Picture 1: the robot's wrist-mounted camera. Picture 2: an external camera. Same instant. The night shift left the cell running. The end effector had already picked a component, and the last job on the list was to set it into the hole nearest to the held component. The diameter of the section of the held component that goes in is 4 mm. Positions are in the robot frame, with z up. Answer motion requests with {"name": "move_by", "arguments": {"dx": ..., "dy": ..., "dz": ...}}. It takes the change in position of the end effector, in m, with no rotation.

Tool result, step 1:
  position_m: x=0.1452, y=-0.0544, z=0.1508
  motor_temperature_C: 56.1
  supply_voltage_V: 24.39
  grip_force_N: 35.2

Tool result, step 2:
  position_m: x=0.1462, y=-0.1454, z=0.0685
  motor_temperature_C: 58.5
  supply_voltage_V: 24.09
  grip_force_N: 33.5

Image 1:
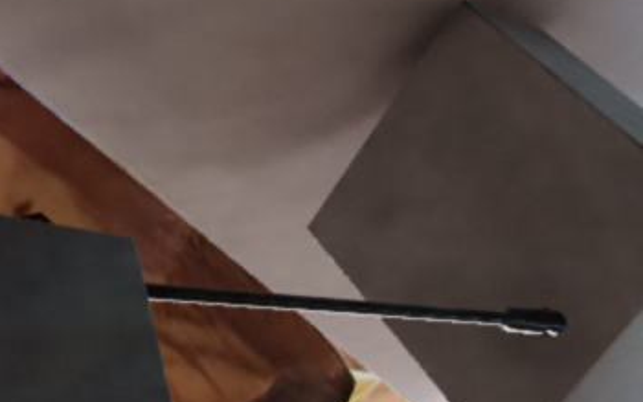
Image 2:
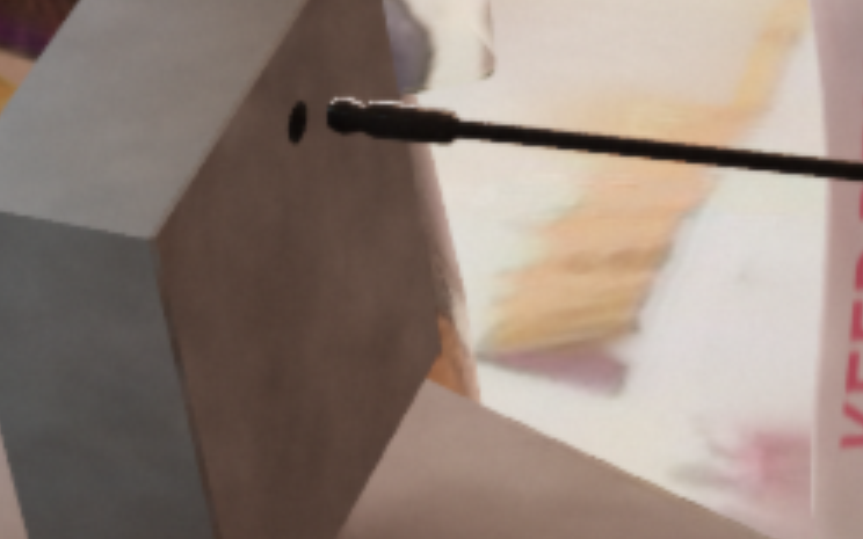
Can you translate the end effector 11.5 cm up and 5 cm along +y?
{"name": "move_by", "arguments": {"dx": 0.0000, "dy": 0.0500, "dz": 0.1150}}
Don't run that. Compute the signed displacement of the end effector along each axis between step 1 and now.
x=0.0010, y=-0.0910, z=-0.0823
